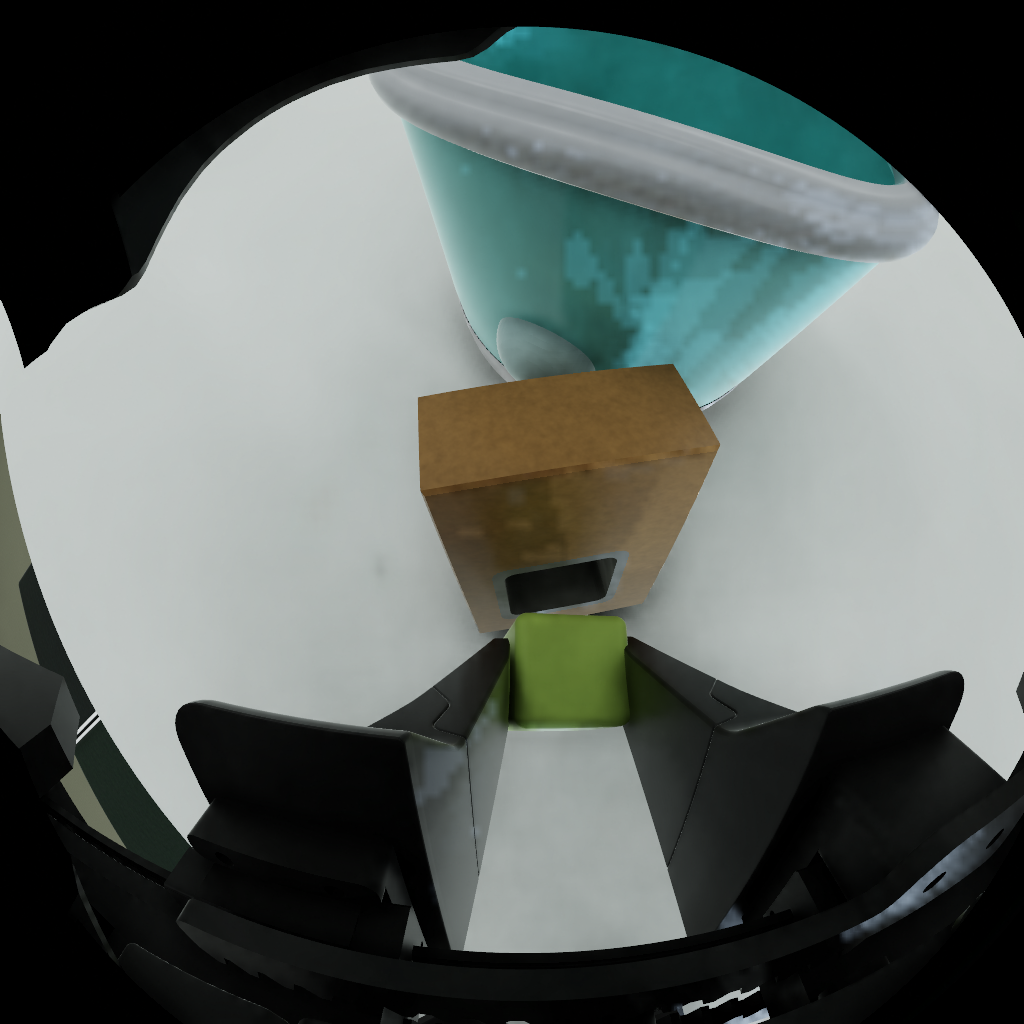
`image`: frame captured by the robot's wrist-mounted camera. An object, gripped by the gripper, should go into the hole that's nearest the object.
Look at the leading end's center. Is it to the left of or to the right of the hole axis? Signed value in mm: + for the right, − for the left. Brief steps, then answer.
Leading end at (559, 626), hole at (560, 589)
Gap along the axis ≈ 10.0 mm
Pushed straight in, it lands at (552, 590)
Its miss has a component of 8.0 px to the left
Scale that way ≈ 3.82 px/mm
Offset = 8.0 / 3.82 = 2.1 mm
=> -2.1

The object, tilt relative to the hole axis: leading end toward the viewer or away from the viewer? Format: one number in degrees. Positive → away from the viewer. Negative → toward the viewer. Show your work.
If it were straight, the object would be seen about 73° from end-on
It's seen about 75° from end-on
Its rear end leans 75 - 73 = 2° away from the viewer, so its leading end points toward the viewer
=> -2

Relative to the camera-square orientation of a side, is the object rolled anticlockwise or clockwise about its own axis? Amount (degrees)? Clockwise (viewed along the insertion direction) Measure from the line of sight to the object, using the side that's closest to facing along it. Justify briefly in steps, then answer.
Across its leading end, its midline runs from (509, 624) to (607, 627)
Square to the camera, that would run from (508, 627) to (611, 624)
So it's rolled about 16° clockwise
=> 16° clockwise

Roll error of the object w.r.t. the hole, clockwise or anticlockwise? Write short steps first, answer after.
Across its leading end, its midline runs from (509, 624) to (607, 627)
Matched to the hole, that would run from (508, 627) to (610, 624)
So it's rolled about 13° clockwise
=> Clockwise

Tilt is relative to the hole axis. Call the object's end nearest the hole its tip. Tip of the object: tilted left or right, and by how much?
Right by 10°

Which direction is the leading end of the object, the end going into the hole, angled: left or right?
right

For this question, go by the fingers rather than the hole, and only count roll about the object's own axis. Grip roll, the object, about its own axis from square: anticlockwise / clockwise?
Clockwise

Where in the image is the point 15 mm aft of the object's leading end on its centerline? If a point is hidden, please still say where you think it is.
(561, 684)

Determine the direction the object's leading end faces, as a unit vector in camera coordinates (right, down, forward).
[0.01, -0.87, 0.49]

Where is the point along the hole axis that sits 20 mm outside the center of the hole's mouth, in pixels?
(576, 662)

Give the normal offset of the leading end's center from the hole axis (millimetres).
2.1
